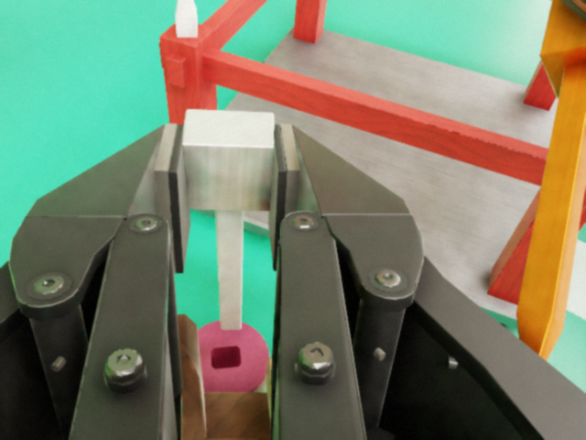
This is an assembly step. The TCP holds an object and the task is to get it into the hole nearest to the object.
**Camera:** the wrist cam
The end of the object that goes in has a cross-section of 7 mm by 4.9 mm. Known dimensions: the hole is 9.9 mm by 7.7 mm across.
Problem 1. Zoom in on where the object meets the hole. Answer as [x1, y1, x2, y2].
[170, 270, 320, 420]
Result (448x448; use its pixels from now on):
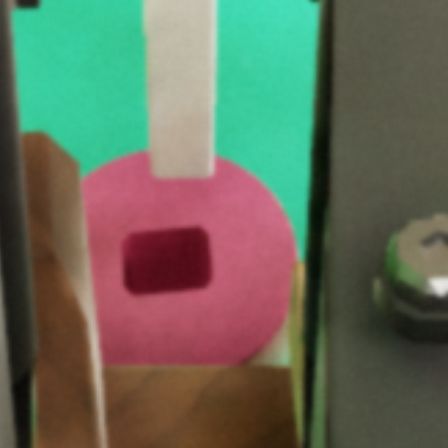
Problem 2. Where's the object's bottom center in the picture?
(182, 168)
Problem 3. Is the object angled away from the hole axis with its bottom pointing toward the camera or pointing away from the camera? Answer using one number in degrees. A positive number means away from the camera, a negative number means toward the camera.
0
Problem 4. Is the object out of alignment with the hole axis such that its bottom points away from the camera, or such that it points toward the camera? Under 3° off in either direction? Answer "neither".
neither
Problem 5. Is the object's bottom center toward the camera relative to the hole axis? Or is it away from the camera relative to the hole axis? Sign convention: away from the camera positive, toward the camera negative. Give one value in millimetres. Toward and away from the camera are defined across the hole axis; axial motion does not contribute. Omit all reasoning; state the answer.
+8.2
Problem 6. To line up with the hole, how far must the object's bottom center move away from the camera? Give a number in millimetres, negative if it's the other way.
-8.2
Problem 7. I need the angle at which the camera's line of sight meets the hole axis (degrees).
27°
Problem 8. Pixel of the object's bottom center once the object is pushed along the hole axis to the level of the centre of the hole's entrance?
(182, 194)
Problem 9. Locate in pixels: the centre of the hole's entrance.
(167, 260)
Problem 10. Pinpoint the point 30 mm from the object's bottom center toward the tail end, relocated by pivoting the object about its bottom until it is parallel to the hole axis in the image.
(180, 14)
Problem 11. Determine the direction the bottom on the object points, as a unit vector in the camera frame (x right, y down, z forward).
[-0.08, 0.66, 0.75]
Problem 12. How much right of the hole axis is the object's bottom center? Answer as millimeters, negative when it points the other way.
+1.9
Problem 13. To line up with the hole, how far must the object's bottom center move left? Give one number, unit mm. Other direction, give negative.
+1.9
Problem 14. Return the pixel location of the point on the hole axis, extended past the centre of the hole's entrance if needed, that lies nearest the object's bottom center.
(166, 235)
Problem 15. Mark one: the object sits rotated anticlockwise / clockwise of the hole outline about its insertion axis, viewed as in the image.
clockwise
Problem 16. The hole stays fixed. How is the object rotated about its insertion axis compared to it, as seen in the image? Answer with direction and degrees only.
clockwise 6 degrees
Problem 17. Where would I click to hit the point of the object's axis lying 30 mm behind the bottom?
(181, 14)
